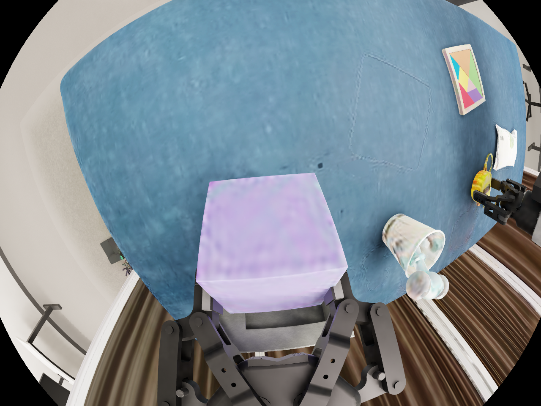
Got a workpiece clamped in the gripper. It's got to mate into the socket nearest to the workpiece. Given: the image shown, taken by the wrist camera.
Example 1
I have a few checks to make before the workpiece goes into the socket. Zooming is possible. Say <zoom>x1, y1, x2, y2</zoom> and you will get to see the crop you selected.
<zoom>160, 150, 390, 380</zoom>
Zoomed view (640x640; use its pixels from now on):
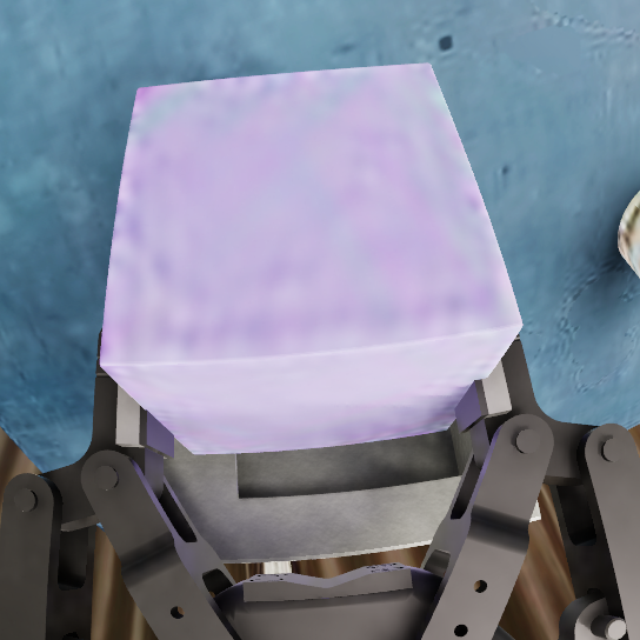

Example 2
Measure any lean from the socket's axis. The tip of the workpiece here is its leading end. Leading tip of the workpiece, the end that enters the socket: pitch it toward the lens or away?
Toward the lens

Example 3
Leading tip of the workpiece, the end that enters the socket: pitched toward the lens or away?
Away

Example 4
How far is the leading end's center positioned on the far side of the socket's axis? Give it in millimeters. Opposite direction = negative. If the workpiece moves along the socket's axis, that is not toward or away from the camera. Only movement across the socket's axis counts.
4.8

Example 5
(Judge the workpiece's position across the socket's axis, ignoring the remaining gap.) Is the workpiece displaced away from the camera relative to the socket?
Yes

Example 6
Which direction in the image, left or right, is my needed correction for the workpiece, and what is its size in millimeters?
Right, 15.9 mm

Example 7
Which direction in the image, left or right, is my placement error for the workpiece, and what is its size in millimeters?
Left, 15.9 mm
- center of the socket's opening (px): (350, 380)
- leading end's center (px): (310, 337)
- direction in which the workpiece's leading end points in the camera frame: [0.05, 0.67, 0.74]
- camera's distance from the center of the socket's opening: 18.0 cm
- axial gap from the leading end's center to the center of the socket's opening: 12.2 mm
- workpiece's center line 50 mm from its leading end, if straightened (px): (329, 249)
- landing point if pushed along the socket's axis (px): (306, 351)
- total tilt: 7°
